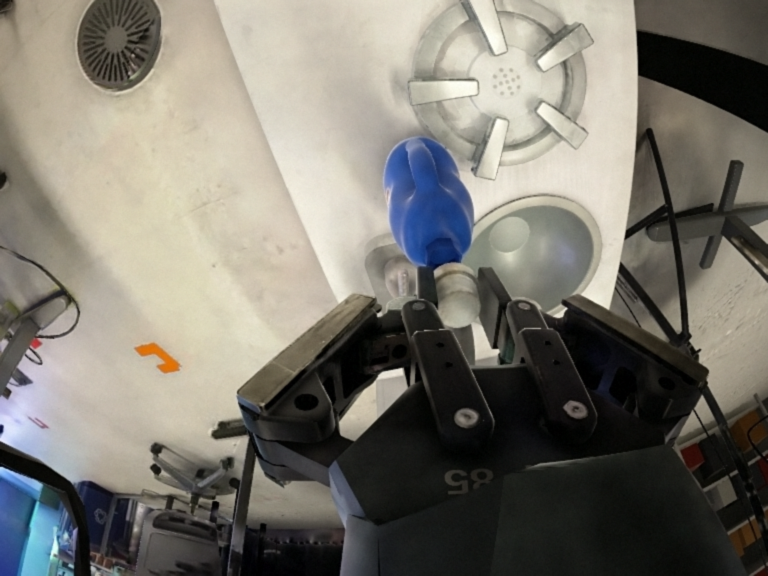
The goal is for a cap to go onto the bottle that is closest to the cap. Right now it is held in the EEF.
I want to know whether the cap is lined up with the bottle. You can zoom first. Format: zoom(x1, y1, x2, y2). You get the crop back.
zoom(380, 230, 500, 350)
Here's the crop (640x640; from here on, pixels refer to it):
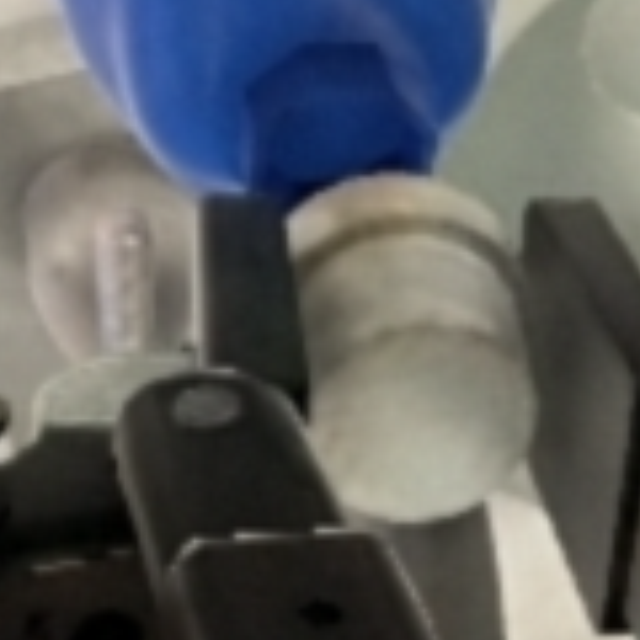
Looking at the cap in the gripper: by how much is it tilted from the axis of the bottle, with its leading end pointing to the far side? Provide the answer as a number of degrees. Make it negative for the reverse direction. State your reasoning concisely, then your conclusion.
Leading end at (386, 296)
20 mm back along its center line: (415, 404)
If it were straight, that would be at (428, 450)
The difference has a component of 42.6 px to the near side
At about 8.35 px/mm, that's 42.6 / 8.35 = 5.1 mm
Its back end leans asin(5.1 / 20) = 15° that way, so its leading end points to the far side
Final answer: 15
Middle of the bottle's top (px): (344, 166)
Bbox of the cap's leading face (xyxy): [250, 170, 519, 414]
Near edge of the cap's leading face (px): (352, 175)
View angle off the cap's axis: 27°
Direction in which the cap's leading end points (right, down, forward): [0.04, -0.45, 0.89]
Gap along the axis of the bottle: 19.5 mm
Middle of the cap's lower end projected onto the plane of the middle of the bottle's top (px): (349, 168)
